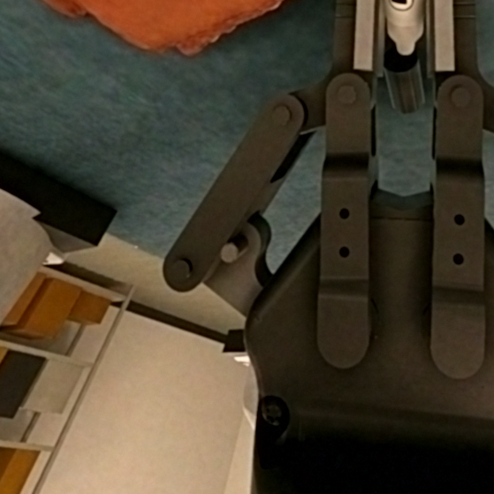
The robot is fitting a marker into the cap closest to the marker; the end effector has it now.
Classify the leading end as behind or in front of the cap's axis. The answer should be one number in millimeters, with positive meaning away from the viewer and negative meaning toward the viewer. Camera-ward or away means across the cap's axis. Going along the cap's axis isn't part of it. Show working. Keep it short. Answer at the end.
Leading end at (405, 57), cap at (400, 58)
Gap along the axis ≈ 3.5 mm
Pushed straight in, it lands at (406, 63)
Its miss has a component of 5.9 px toward the viewer
Scale that way ≈ 1.92 px/mm
Offset = 5.9 / 1.92 = 3.1 mm
So: -3.1
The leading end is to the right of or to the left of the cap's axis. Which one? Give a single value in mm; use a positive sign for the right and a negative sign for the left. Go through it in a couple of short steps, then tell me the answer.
Leading end at (405, 57), cap at (400, 58)
Gap along the axis ≈ 3.5 mm
Pushed straight in, it lands at (406, 63)
Its miss has a component of 5.4 px to the right
Scale that way ≈ 2.47 px/mm
Offset = 5.4 / 2.47 = 2.2 mm
So: 2.2
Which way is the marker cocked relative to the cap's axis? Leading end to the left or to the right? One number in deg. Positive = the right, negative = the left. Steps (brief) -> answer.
Leading end at (405, 57)
30 mm back along its center line: (405, 3)
If it were straight, that would be at (395, 3)
The difference has a component of 9.3 px to the right
At about 2.95 px/mm, that's 9.3 / 2.95 = 3.2 mm
Its back end leans asin(3.2 / 30) = 6° that way, so its leading end points to the left
So: -6
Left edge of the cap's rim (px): (384, 61)
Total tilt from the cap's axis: 6 deg
